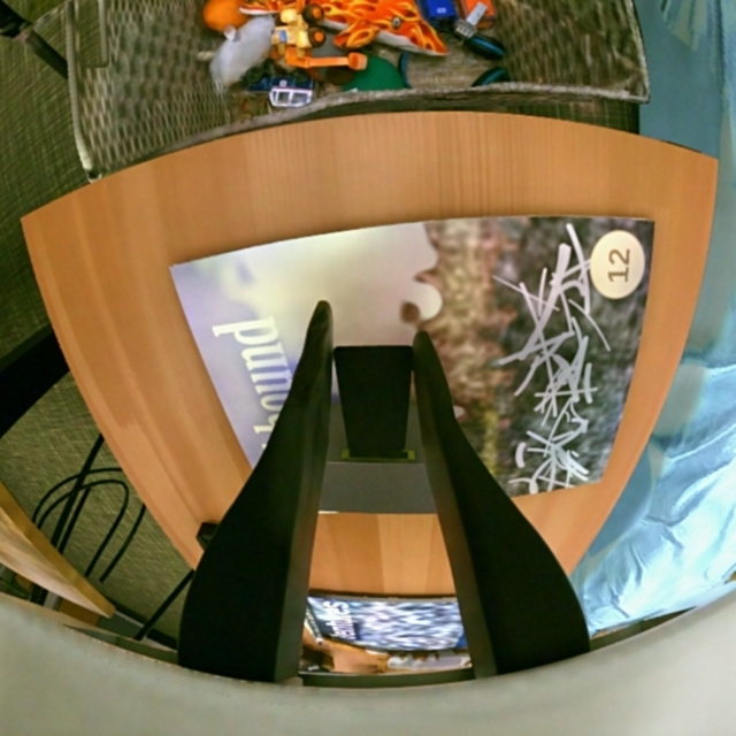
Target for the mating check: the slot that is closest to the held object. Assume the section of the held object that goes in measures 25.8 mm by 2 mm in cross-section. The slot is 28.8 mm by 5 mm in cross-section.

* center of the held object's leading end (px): [377, 449]
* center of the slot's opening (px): [378, 454]
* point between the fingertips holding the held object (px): [372, 323]
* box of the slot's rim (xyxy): [347, 450, 408, 458]
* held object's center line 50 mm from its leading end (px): [374, 381]
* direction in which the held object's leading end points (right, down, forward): [0.04, 0.65, 0.76]
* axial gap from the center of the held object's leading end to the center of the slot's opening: 7 mm
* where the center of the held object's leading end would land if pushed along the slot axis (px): [377, 460]
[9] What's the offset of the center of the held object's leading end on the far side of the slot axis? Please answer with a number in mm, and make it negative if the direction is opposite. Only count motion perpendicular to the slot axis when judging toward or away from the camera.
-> -4
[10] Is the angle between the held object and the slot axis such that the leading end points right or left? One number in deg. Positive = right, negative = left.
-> 1
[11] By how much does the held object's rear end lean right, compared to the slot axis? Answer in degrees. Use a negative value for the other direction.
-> -1
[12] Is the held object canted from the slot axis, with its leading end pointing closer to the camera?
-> no
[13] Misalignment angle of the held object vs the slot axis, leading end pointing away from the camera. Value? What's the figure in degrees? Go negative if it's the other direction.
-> 18
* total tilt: 18°
